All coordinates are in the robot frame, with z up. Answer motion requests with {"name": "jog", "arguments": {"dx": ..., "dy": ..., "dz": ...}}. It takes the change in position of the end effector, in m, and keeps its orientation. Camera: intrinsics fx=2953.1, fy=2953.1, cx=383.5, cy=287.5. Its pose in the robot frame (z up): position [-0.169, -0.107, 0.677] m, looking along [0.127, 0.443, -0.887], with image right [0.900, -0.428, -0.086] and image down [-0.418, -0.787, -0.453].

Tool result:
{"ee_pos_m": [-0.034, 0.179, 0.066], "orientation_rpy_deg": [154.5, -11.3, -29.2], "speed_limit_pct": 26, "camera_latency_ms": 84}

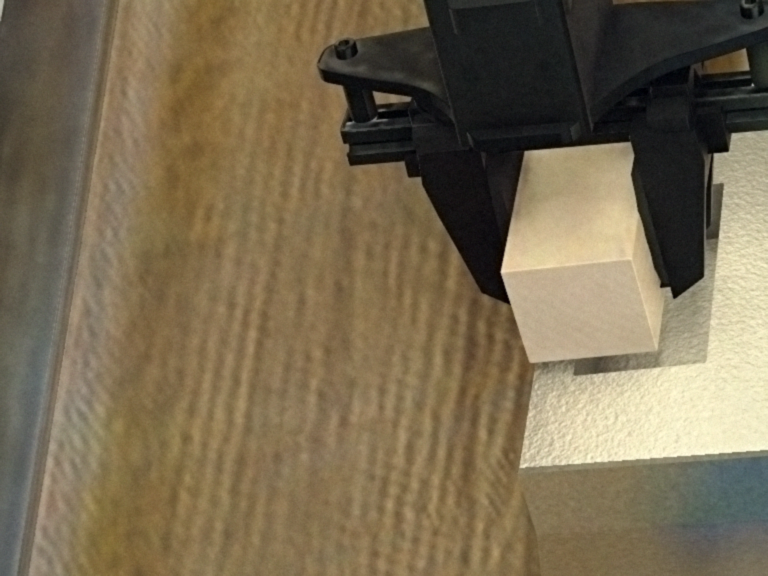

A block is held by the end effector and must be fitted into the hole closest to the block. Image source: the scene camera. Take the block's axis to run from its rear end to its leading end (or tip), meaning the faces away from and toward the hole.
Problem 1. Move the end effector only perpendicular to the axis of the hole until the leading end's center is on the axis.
{"name": "jog", "arguments": {"dx": 0.009, "dy": -0.002, "dz": 0.001}}
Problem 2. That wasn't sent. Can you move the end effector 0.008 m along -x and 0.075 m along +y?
{"name": "jog", "arguments": {"dx": -0.008, "dy": 0.075, "dz": 0.000}}
